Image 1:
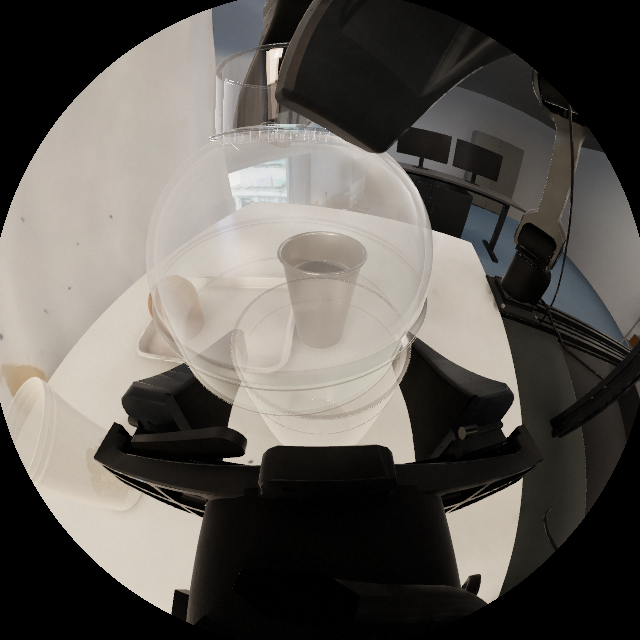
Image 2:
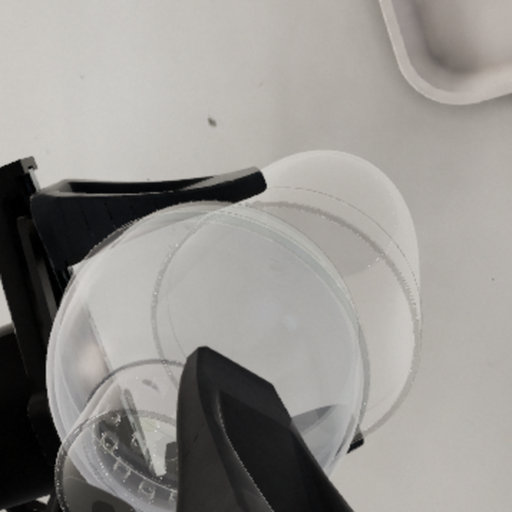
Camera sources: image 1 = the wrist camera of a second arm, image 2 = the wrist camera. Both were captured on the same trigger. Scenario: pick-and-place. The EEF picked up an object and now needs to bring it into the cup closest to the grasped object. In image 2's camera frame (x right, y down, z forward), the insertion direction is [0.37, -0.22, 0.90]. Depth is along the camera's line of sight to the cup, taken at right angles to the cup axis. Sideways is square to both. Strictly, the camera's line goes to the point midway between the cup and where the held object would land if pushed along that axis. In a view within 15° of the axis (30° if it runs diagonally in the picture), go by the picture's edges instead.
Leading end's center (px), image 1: [289, 309]
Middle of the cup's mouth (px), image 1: [321, 330]
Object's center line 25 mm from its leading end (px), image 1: [289, 246]
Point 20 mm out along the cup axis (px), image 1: [322, 298]
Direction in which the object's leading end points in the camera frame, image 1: [-0.08, 0.73, 0.68]
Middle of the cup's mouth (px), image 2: [276, 331]
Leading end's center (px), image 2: [216, 332]
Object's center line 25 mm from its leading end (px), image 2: [198, 372]
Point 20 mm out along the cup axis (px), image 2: [264, 357]
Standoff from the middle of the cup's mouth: 23 mm
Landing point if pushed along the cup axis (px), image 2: [234, 304]
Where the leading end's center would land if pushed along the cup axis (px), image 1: [294, 347]
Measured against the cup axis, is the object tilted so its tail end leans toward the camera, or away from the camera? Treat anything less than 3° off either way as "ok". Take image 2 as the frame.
ok
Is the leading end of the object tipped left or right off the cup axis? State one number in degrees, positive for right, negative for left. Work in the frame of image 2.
-5
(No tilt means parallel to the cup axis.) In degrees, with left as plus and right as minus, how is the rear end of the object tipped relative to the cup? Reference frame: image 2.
-5°
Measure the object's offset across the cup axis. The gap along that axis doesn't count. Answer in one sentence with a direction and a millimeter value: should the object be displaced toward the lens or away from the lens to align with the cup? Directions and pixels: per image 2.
It should be displaced 1 mm away from the lens.
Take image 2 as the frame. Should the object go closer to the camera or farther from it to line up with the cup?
Farther
